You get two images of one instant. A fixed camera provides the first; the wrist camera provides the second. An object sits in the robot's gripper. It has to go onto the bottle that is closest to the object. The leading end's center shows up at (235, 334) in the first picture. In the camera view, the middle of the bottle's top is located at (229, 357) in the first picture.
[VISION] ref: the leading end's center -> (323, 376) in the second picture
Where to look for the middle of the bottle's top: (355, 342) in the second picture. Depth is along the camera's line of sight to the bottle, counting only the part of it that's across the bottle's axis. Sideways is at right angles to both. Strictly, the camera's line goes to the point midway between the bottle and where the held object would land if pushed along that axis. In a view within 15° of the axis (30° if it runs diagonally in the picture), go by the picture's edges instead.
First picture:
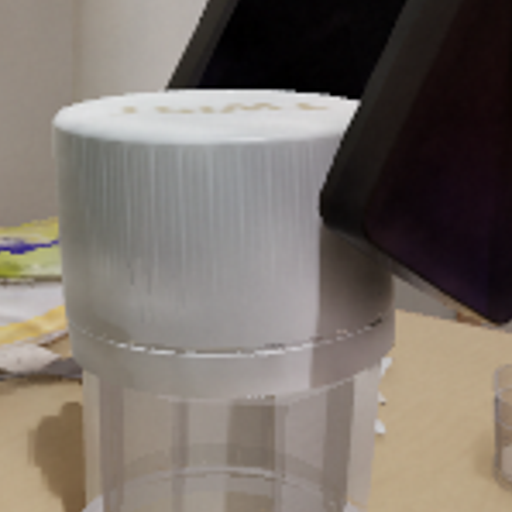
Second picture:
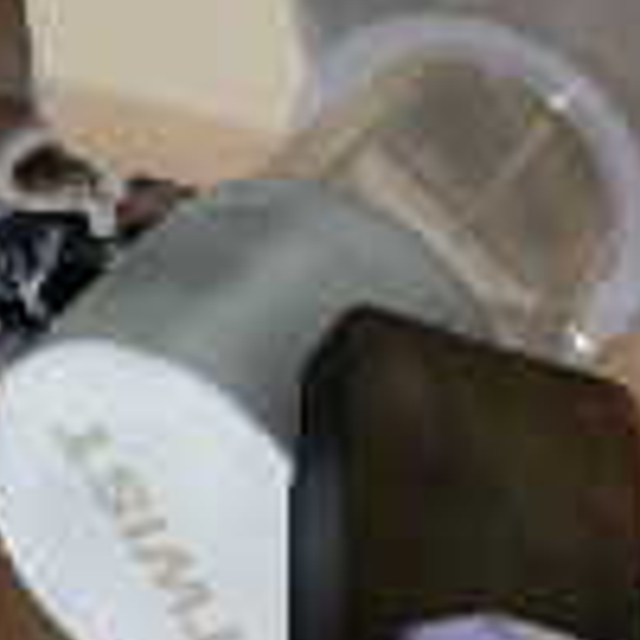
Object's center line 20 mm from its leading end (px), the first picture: (223, 127)
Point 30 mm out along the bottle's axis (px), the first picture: (238, 45)
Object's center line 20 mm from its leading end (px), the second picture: (167, 531)
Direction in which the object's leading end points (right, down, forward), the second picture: [0.51, -0.50, 0.70]
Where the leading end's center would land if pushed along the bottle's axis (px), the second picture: (342, 352)
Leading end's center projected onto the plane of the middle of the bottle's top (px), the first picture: (234, 363)
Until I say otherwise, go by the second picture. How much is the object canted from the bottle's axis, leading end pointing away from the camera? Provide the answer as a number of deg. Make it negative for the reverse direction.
+1
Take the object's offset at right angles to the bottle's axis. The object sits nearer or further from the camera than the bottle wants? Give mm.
Further, 1.7 mm.
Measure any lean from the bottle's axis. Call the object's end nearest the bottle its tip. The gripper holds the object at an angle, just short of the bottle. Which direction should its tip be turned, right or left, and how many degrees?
Left, 5 degrees
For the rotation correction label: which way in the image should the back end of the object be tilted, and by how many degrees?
Right, 5°
